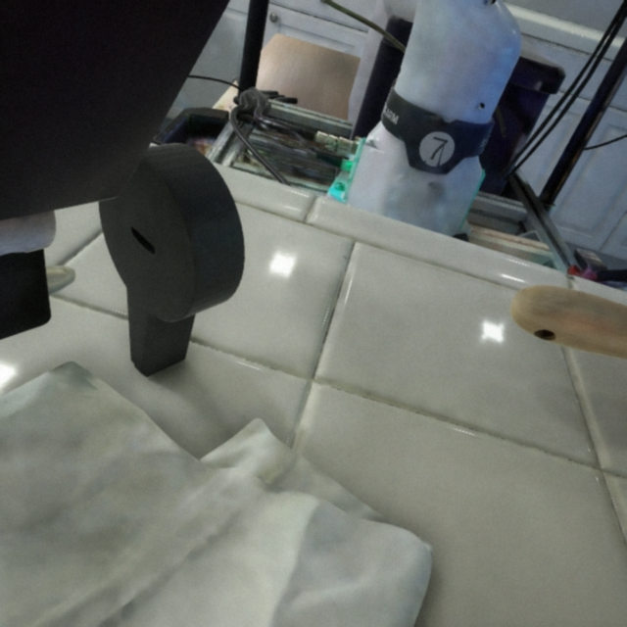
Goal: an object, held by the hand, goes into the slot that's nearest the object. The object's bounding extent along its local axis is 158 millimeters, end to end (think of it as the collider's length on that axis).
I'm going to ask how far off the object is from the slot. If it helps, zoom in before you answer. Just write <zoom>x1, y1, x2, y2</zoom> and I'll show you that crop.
<zoom>20, 150, 190, 320</zoom>
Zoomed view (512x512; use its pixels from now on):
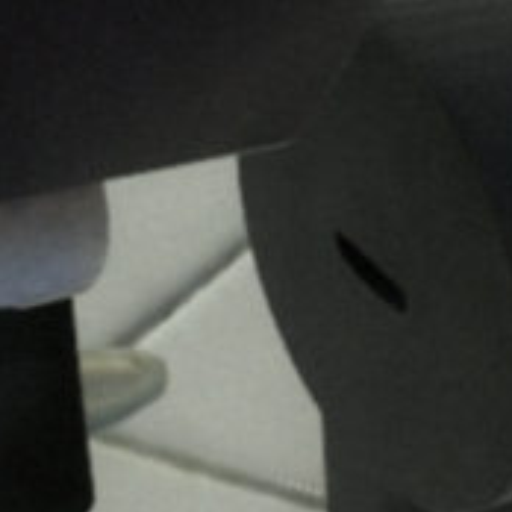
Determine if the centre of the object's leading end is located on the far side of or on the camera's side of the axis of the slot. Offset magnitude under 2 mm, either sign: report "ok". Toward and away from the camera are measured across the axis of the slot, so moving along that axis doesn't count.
Far side
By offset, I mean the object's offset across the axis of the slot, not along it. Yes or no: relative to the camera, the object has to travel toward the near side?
Yes
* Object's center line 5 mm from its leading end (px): (105, 385)
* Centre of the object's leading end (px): (165, 367)
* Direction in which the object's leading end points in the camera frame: [0.69, -0.35, 0.64]
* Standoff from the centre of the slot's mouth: 19.1 mm
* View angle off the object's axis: 72°
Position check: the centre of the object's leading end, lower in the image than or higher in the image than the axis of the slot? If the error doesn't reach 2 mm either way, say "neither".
Lower
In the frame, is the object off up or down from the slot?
down
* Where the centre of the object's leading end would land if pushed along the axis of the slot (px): (368, 310)
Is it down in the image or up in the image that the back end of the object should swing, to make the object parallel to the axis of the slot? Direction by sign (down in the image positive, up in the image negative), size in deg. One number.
-1
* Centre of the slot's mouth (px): (369, 273)
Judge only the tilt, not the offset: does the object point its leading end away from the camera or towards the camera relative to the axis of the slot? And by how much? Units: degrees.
Towards, 1°
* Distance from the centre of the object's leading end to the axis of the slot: 4.0 mm
